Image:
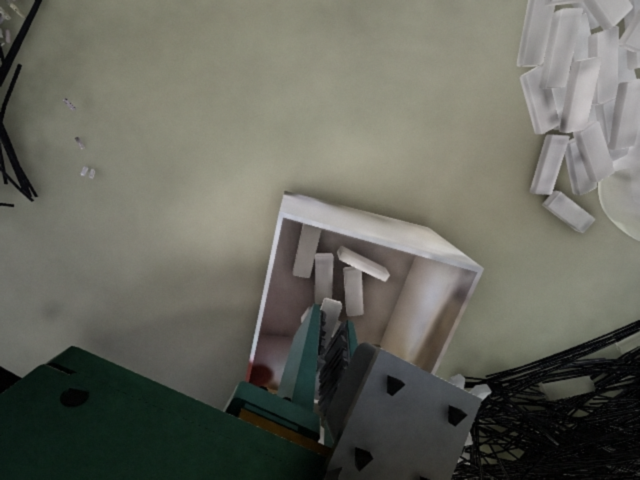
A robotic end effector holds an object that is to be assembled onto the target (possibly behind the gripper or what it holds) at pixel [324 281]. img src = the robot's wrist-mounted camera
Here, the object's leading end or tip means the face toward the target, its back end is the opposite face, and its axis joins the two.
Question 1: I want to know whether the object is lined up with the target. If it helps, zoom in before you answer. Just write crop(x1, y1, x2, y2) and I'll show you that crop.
crop(210, 210, 400, 400)
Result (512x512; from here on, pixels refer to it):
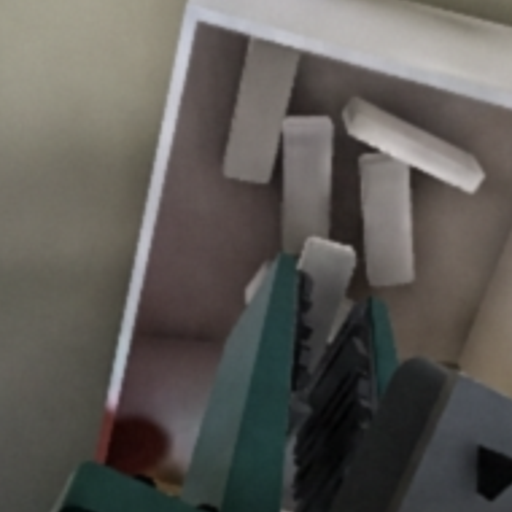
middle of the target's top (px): (307, 192)
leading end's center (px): (309, 307)
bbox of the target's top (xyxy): [282, 124, 333, 256]
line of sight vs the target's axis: 28 degrees
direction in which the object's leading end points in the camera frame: [-0.03, -0.21, 0.98]
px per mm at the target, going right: 4.5
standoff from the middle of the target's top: 13 mm
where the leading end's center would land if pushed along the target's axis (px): (304, 274)
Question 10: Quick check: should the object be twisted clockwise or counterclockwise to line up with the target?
counterclockwise
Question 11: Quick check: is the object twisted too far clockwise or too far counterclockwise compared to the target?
clockwise
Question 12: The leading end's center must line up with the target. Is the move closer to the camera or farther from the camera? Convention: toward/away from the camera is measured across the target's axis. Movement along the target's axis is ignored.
closer
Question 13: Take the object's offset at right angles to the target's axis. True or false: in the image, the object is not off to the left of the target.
False
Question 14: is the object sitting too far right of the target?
no
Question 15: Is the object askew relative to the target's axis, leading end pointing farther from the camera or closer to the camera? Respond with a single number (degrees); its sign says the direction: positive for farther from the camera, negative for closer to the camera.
+8
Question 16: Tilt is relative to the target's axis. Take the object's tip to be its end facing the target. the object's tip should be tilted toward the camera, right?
yes
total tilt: 8 degrees
